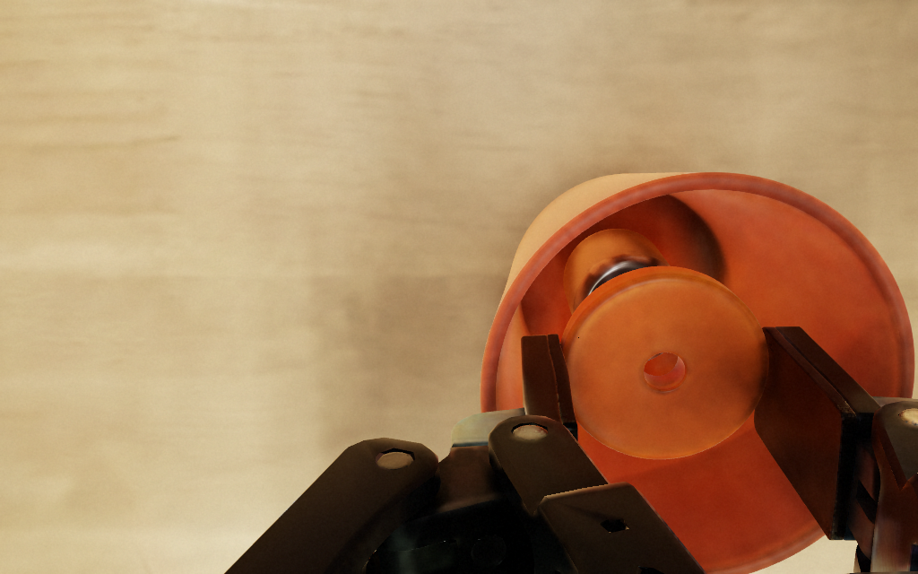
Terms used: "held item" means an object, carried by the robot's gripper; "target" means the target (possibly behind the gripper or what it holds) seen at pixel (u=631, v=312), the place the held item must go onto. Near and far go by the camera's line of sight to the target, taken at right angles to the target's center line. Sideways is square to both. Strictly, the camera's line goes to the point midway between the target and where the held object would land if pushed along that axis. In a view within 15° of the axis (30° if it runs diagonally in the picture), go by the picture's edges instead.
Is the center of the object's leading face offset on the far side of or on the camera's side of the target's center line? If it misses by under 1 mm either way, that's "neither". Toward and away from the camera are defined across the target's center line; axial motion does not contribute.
camera's side

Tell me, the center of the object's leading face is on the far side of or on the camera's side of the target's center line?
camera's side

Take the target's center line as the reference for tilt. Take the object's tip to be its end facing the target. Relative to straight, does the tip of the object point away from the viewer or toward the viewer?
toward

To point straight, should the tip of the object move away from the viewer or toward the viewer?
away
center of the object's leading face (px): [657, 356]
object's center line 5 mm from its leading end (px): [662, 366]
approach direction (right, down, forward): [0.02, -0.25, 0.97]
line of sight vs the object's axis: 25°
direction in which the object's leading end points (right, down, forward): [0.01, -0.30, 0.95]
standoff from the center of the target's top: 42.4 mm
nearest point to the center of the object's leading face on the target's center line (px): [667, 375]
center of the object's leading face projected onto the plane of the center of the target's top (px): [622, 297]
